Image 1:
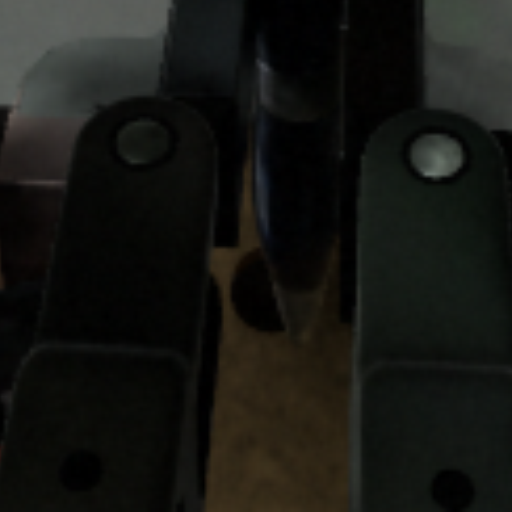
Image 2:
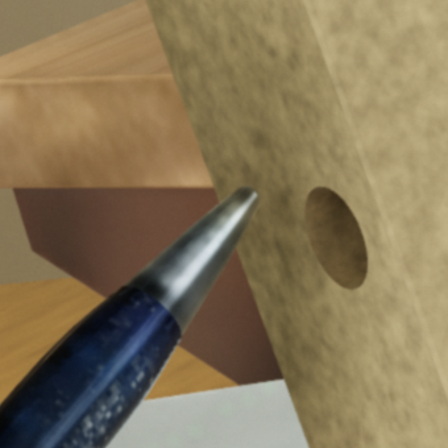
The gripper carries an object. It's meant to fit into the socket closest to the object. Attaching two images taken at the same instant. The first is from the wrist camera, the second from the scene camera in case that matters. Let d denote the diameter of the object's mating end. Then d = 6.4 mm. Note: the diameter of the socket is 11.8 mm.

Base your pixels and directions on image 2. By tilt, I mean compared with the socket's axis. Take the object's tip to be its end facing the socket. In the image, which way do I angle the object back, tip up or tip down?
Tip down
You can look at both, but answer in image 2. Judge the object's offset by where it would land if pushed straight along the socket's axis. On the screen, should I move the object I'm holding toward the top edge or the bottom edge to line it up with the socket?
bottom
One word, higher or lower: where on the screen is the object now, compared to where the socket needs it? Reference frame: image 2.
higher
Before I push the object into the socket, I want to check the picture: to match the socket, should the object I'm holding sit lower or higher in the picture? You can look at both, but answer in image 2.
lower
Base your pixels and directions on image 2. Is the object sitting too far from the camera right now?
Yes
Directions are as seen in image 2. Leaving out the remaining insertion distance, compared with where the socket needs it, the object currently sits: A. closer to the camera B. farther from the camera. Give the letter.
B
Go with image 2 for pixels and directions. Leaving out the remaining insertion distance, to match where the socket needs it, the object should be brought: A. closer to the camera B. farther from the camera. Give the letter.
A
